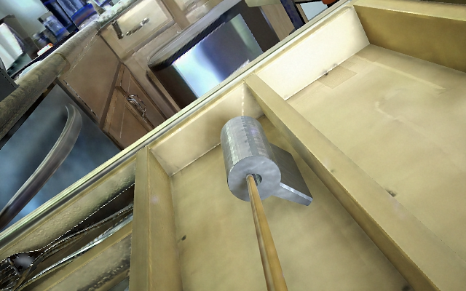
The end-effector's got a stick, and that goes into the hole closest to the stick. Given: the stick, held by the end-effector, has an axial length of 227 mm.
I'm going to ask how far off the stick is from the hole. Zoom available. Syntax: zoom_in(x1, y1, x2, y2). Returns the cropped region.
zoom_in(200, 140, 300, 240)
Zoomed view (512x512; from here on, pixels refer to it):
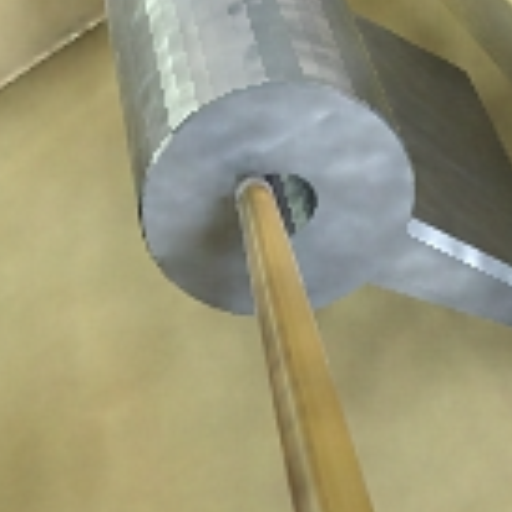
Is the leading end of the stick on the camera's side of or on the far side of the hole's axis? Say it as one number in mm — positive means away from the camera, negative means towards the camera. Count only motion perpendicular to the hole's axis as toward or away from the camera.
-3.8
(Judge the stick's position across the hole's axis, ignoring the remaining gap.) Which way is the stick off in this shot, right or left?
It's off to the left.
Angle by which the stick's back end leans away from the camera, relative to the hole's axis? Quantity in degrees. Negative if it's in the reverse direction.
-1
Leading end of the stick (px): [253, 192]
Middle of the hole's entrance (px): [278, 205]
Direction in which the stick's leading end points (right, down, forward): [-0.09, -0.45, 0.89]
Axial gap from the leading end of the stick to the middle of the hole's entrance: 2.6 mm
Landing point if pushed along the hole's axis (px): [250, 177]
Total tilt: 1°
